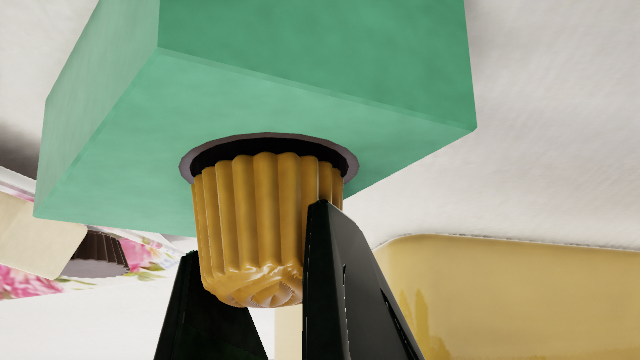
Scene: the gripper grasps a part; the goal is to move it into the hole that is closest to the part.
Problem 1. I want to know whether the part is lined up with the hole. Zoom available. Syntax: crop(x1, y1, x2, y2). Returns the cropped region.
crop(120, 60, 420, 360)
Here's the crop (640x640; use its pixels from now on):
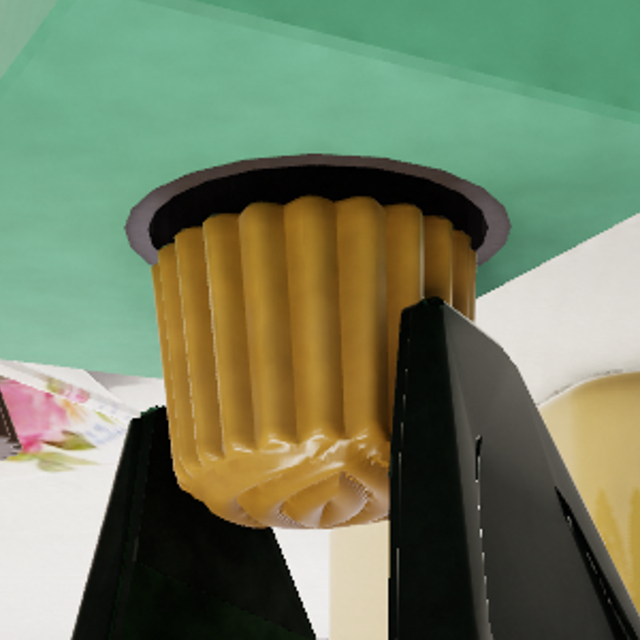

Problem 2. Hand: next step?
Swing the part's back end 2 degrees left, pivoting on its leading end. Move the part 2 mm toward the camera. Then guide it straight in.

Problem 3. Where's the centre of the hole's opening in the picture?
[319, 236]

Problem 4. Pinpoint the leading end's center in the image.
[314, 263]

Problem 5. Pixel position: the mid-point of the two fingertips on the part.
[381, 414]

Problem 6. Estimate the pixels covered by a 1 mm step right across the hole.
11.6

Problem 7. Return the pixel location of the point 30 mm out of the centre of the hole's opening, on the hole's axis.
[319, 587]

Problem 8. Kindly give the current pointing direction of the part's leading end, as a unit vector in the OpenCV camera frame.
[-0.07, -0.93, 0.37]

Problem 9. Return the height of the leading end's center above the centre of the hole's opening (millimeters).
2 mm

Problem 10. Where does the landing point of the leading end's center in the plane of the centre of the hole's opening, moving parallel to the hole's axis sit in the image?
[314, 245]

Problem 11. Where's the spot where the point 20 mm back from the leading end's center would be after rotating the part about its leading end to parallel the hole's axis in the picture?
[315, 489]
